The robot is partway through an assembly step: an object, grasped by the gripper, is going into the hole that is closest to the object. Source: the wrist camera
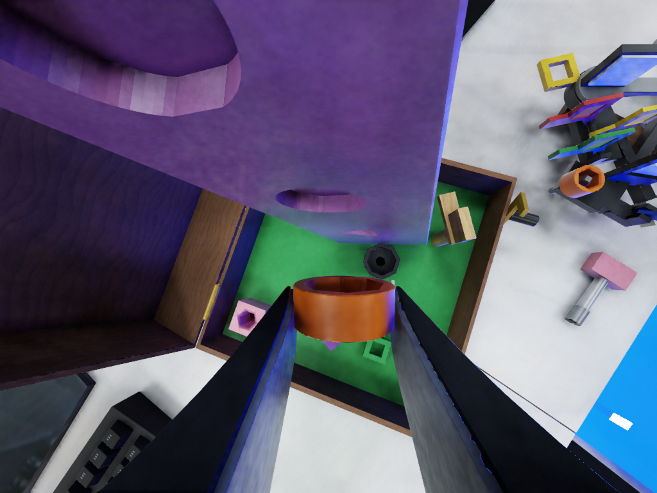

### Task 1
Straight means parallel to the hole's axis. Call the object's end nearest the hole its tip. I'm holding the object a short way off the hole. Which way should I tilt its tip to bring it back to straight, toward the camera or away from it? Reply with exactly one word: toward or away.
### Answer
away

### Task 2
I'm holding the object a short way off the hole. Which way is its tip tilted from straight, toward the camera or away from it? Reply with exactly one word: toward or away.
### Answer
toward

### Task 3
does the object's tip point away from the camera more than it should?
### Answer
no

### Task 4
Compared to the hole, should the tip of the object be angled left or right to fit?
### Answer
Right.

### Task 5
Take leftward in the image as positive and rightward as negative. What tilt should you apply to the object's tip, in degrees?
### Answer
-3°

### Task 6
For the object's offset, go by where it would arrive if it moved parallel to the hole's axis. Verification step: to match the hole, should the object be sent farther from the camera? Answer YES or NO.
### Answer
YES

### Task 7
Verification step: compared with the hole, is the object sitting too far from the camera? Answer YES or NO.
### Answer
NO

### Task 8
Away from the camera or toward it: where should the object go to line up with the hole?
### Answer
Away from it

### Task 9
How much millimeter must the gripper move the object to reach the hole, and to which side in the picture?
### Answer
9.9 mm to the left
